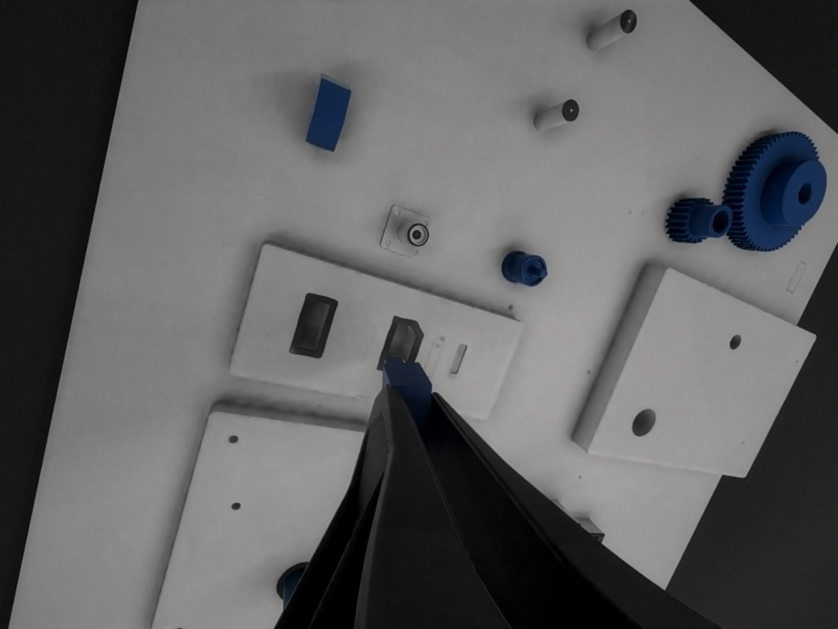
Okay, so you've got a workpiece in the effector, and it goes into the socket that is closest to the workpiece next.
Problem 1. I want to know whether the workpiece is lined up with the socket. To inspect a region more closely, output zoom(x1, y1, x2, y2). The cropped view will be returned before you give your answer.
zoom(320, 310, 460, 450)
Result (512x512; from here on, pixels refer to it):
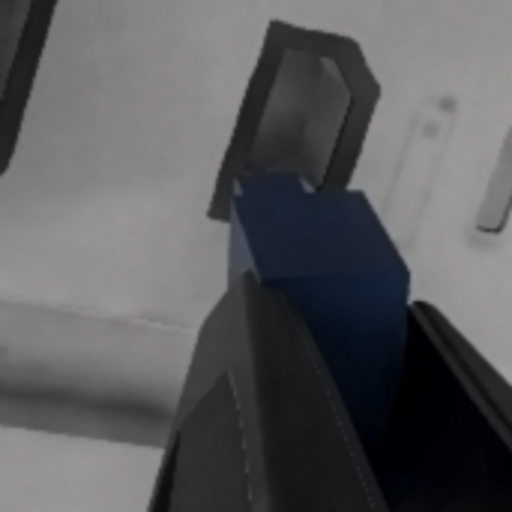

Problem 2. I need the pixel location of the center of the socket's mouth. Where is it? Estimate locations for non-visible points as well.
(300, 133)

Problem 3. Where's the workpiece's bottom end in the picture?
(271, 253)

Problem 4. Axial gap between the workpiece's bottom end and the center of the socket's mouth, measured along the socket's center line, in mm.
23.3 mm

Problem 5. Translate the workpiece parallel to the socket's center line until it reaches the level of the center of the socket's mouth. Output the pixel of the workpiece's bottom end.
(218, 170)

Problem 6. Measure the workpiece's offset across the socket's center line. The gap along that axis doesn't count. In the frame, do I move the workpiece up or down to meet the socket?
up

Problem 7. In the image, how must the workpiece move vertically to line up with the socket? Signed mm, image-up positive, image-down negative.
+3.2 mm

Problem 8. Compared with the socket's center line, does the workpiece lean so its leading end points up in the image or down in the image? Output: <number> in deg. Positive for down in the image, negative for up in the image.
-0.7
